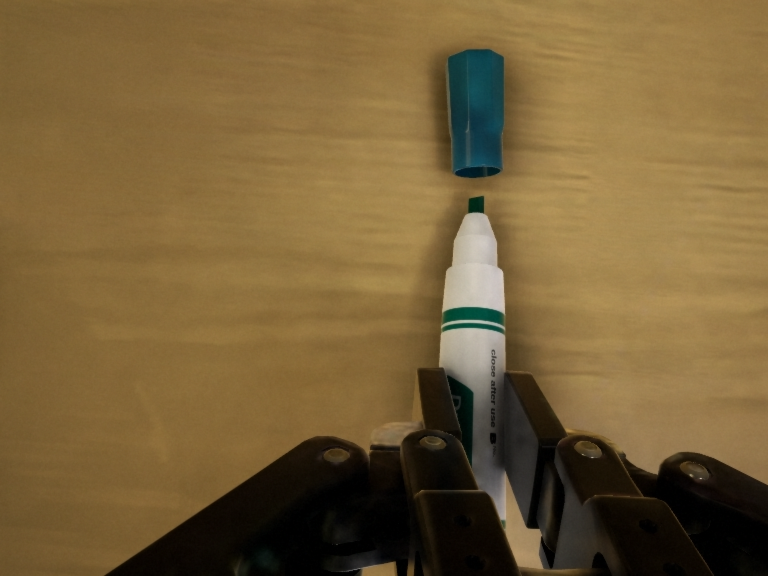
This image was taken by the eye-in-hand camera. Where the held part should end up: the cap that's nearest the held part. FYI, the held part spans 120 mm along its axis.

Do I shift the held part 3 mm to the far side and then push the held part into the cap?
No. That move goes the wrong way. Tilt the held part's tail end 3 deg right and 14 deg to the far side, pivoting on its leading end. Shift the held part 3 mm to the near side. Then slide it straight in.

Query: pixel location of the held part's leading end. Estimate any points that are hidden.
x=477, y=194

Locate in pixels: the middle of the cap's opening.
x=477, y=172

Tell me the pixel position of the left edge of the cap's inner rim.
x=454, y=173

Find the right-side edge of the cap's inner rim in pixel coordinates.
x=500, y=170

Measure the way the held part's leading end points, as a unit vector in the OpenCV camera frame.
[0.07, -0.95, 0.31]

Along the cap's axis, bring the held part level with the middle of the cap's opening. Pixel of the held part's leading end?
x=477, y=174

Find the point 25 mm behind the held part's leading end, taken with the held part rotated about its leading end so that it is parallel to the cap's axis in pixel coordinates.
x=480, y=280

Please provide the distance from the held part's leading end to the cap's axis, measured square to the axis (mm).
3
